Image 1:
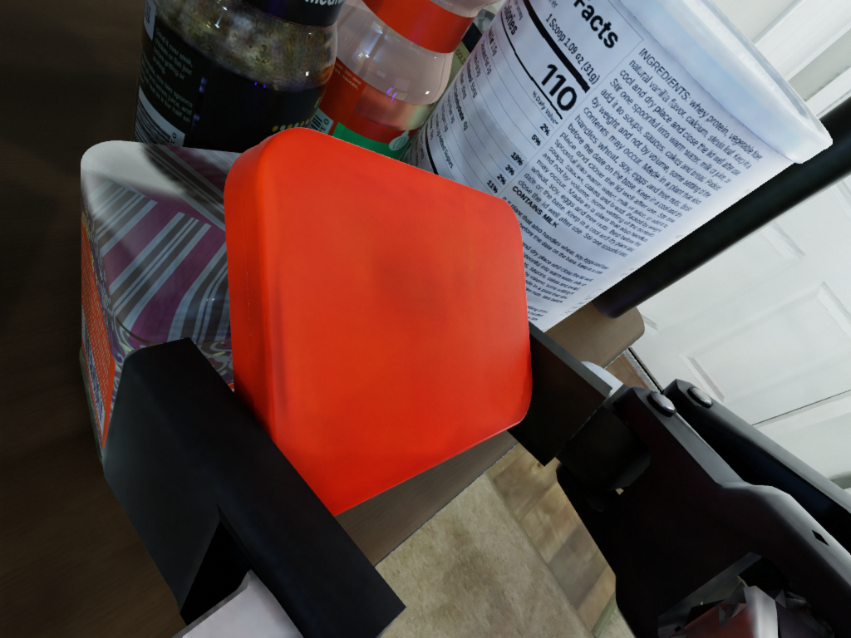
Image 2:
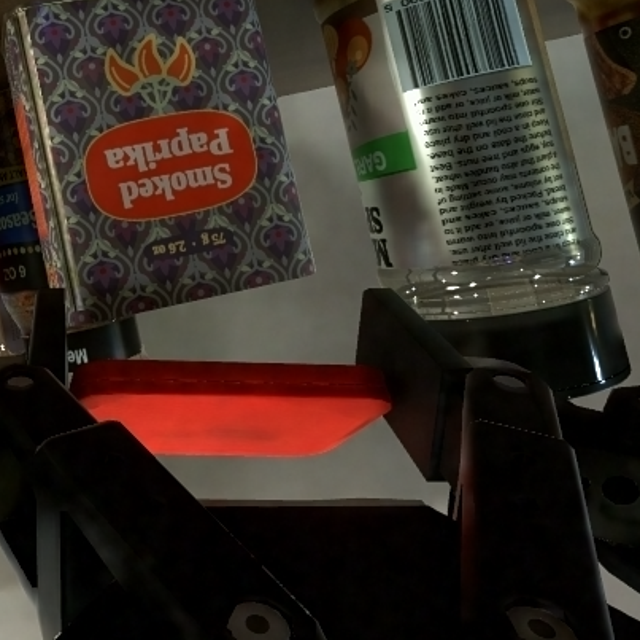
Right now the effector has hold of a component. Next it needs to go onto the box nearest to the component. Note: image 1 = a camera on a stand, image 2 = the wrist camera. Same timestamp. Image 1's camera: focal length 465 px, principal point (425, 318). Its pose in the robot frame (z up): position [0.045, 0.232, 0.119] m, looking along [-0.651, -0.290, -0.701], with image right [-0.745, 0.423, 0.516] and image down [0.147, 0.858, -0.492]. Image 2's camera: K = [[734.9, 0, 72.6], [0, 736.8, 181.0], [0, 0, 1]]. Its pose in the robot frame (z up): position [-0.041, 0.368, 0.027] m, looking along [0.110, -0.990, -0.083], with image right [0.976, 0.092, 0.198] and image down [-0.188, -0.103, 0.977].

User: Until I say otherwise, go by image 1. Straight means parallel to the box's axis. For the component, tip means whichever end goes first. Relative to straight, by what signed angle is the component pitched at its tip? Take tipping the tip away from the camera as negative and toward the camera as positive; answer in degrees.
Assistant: -10°
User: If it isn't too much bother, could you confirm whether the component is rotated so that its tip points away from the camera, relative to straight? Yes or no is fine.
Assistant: Yes
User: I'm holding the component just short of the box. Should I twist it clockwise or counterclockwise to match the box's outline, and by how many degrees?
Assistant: Counterclockwise, 3 degrees.
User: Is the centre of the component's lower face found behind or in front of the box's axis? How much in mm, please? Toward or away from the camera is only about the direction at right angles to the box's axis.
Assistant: 17.7 mm in front
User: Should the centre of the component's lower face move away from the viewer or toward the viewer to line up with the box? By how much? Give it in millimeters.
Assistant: 17.7 mm away
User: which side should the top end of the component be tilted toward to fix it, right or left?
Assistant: left
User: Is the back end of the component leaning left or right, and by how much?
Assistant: Right, 30°
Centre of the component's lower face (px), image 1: (408, 317)
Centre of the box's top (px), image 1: (280, 234)
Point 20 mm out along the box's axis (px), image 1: (314, 164)
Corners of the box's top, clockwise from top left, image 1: (69, 138), (365, 163), (437, 306), (129, 360)
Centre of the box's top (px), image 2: (178, 295)
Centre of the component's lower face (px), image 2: (211, 397)
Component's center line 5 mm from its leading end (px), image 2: (214, 420)
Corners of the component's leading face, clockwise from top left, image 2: (76, 356), (397, 365), (315, 428), (59, 422)
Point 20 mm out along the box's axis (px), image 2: (194, 371)
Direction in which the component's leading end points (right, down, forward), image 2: [0.00, -0.83, 0.56]
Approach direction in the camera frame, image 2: [-0.20, -0.98, 0.08]
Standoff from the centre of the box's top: 19.7 mm
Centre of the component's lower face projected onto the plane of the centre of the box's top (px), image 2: (192, 306)
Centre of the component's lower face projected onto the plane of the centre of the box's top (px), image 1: (358, 368)
